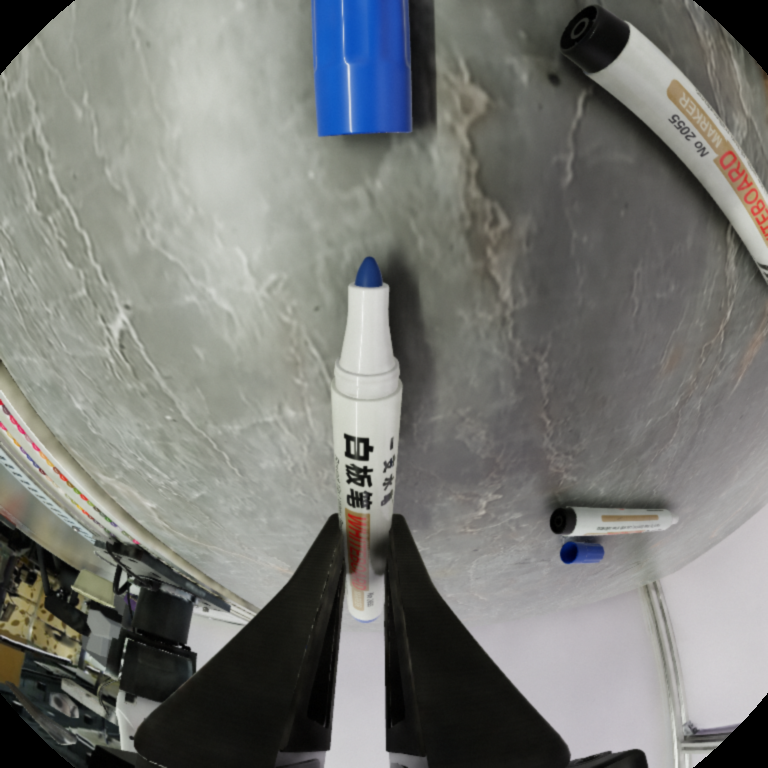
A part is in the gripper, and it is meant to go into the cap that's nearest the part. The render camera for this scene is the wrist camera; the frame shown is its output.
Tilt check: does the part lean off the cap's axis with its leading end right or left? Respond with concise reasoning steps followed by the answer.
Leading end at (369, 256)
50 mm back along its center line: (365, 481)
If it were straight, that would be at (380, 447)
The difference has a component of 15.8 px left
At about 4.07 px/mm, that's 15.8 / 4.07 = 3.9 mm
Its rear end leans asin(3.9 / 50) = 4° that way, so its leading end points right
Answer: Right

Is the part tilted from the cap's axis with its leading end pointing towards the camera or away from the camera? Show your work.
If it were straight, the part would be seen about 110° from end-on
It's seen about 98° from end-on
Its rear end leans 110 - 98 = 12° towards the camera, so its leading end points away from the camera
Answer: Away

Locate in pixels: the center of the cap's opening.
(365, 133)

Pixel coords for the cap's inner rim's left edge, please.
(323, 136)

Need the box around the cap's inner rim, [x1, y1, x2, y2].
[324, 132, 405, 136]

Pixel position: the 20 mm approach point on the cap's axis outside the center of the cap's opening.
(370, 250)

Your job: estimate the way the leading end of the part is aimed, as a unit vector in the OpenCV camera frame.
[0.04, -0.87, -0.48]

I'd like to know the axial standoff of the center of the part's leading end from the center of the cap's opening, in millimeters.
20.3

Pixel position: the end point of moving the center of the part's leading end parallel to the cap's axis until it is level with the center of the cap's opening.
(363, 133)
